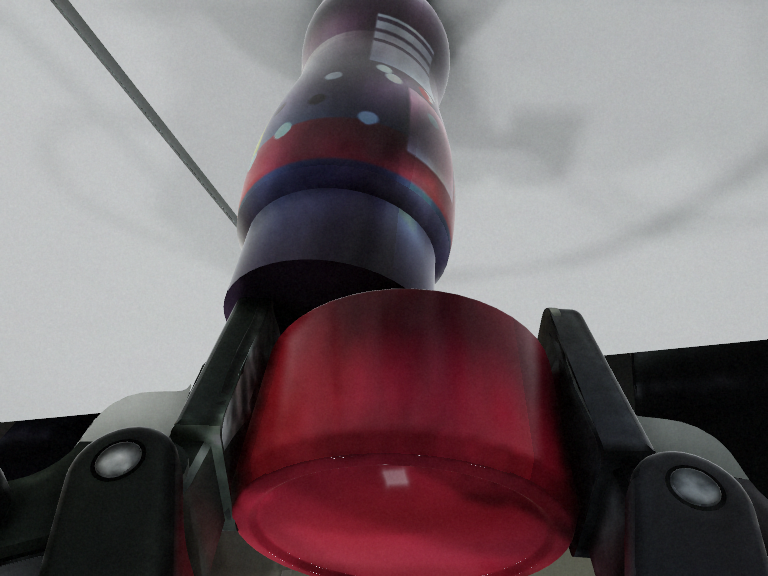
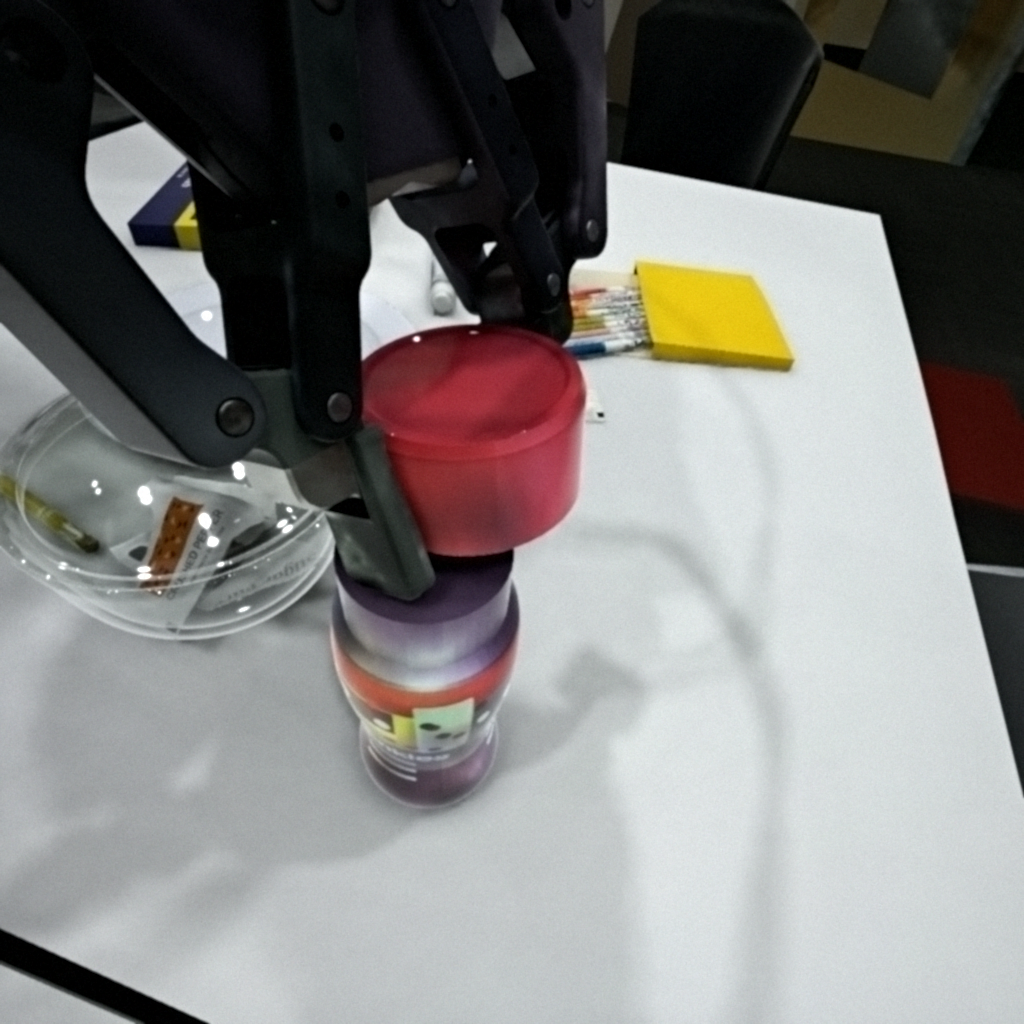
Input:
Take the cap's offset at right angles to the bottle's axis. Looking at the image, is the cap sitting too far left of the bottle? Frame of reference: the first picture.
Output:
No

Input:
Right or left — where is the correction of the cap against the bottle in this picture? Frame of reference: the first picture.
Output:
Left

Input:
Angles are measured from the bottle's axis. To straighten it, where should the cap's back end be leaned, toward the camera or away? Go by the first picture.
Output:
It should be leaned away from the camera.

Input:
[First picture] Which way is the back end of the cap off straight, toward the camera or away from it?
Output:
Toward the camera, by 8.3°.
